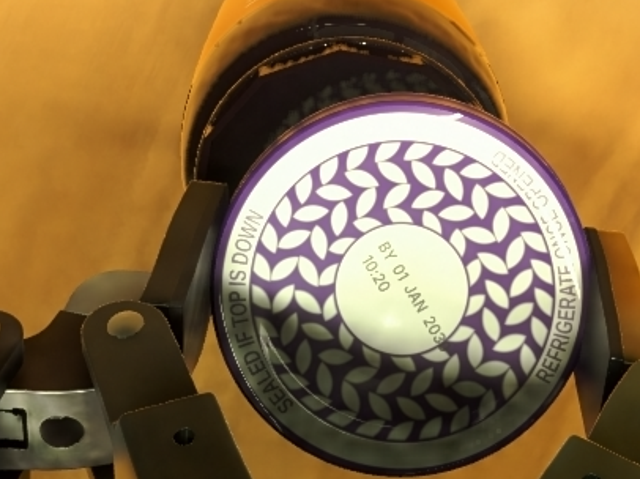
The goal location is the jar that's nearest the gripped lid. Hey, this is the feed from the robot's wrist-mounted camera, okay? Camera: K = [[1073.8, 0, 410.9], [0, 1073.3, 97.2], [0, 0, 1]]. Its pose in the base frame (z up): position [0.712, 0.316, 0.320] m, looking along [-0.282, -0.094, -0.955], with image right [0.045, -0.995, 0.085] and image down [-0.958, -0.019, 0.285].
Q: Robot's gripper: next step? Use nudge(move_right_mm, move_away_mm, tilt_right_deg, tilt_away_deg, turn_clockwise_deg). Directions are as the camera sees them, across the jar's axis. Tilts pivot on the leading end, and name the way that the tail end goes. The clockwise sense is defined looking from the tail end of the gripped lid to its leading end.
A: nudge(-7.5, -9.2, 3, 13, 0)
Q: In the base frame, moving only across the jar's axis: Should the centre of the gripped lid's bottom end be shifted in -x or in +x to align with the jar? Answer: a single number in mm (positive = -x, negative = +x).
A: -8.0
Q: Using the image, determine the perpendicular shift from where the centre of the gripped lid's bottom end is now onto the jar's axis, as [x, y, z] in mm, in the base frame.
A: [8.0, 8.8, 0.0]
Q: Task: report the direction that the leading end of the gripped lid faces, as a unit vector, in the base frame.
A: [-0.21, -0.08, -0.97]
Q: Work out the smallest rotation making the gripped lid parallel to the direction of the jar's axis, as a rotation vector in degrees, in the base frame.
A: [5, -12, 0]
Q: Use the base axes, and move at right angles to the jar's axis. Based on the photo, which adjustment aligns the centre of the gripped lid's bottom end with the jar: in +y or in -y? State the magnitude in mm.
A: +y, 8.8 mm
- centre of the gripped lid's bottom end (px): (401, 278)
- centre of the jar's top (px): (351, 202)
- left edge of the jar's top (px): (193, 223)
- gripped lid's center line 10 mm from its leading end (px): (401, 292)
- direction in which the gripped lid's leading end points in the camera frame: [-0.01, -0.07, 1.00]
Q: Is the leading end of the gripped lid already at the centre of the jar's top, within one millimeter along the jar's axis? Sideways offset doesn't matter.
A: no
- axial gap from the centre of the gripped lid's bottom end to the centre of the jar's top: 15.9 mm
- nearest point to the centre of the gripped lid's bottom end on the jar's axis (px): (353, 236)
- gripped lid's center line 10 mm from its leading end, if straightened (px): (406, 304)
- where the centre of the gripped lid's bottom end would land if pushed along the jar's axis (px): (395, 241)
